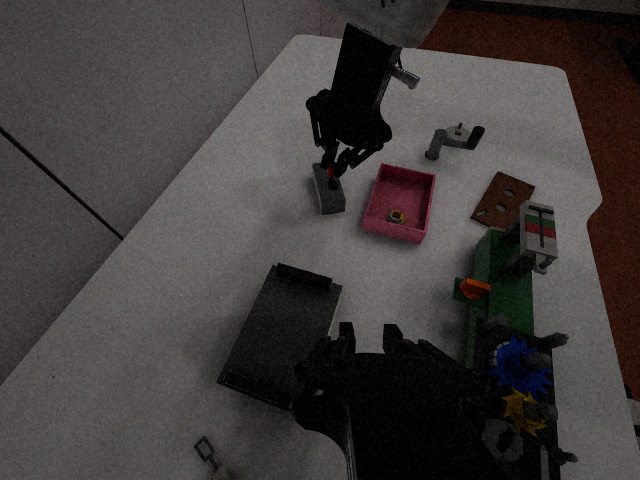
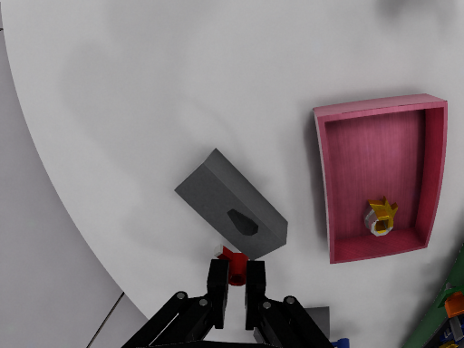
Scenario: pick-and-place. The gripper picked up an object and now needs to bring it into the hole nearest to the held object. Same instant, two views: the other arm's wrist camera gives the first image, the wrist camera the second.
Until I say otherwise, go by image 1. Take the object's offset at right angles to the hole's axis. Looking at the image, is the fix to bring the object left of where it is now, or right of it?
The fix is to bring it right.
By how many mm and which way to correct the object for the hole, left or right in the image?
2.1 mm right
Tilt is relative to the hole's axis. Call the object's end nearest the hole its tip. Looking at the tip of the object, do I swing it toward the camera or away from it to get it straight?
Toward
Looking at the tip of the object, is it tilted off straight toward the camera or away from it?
Away
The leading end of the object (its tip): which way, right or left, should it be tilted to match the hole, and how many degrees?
Right, 8°
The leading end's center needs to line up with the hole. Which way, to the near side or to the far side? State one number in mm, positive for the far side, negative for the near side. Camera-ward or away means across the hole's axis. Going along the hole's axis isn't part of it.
2.5
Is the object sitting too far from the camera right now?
No
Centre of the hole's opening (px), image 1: (332, 183)
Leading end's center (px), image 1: (331, 170)
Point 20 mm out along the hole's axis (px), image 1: (332, 172)
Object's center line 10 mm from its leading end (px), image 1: (332, 164)
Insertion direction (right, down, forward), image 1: [0.01, 0.54, 0.84]
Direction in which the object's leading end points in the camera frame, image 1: [-0.13, 0.44, 0.89]
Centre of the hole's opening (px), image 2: (242, 222)
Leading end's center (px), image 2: (231, 255)
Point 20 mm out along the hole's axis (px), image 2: (234, 244)
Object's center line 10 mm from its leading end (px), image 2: (230, 269)
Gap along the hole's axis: 25.5 mm
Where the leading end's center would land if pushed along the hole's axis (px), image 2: (241, 226)
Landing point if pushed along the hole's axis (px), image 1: (330, 185)
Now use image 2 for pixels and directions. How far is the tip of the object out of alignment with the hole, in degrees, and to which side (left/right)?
10 degrees, left
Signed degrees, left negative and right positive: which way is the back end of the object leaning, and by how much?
+10°
